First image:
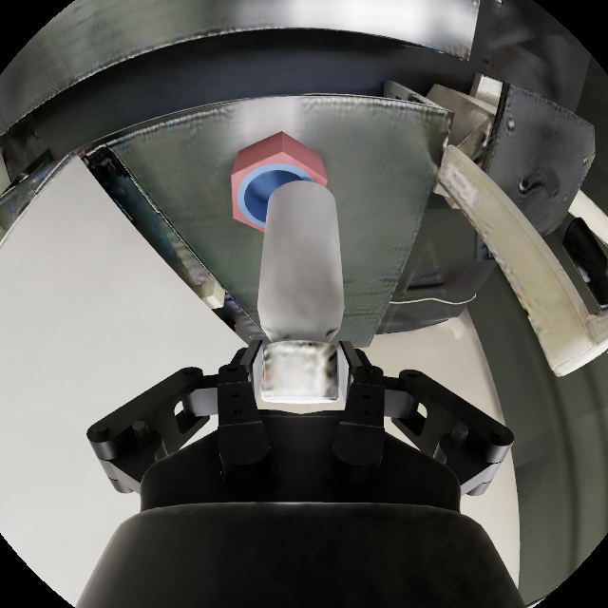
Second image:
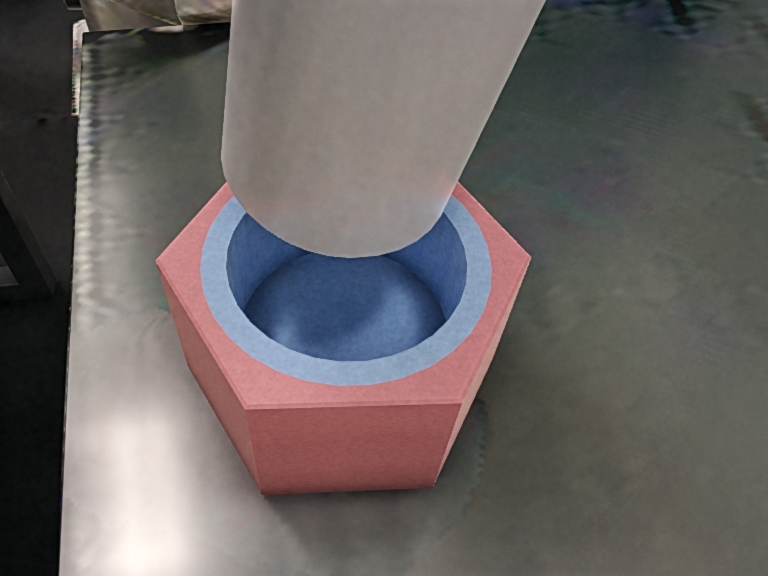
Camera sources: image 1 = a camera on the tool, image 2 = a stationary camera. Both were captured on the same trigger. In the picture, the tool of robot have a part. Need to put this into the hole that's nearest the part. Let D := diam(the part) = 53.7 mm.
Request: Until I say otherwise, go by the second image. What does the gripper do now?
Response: Tilt the part's tail end 10° to the left and 3° away from the viewer, pivoting on its leading end. Shift the part 3.5 mm to the right and 19.1 mm toward the viewer. Then guide it straight in.
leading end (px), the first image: (301, 203)
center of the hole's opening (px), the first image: (277, 199)
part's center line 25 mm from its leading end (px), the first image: (301, 226)
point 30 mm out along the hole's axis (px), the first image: (277, 221)
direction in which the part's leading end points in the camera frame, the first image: [0.00, -0.91, 0.41]
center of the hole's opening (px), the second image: (348, 257)
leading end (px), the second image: (336, 171)
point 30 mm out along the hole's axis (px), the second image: (352, 162)
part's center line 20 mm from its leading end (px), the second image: (353, 109)
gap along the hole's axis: 8.5 mm
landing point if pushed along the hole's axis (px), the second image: (335, 196)
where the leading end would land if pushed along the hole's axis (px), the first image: (301, 198)
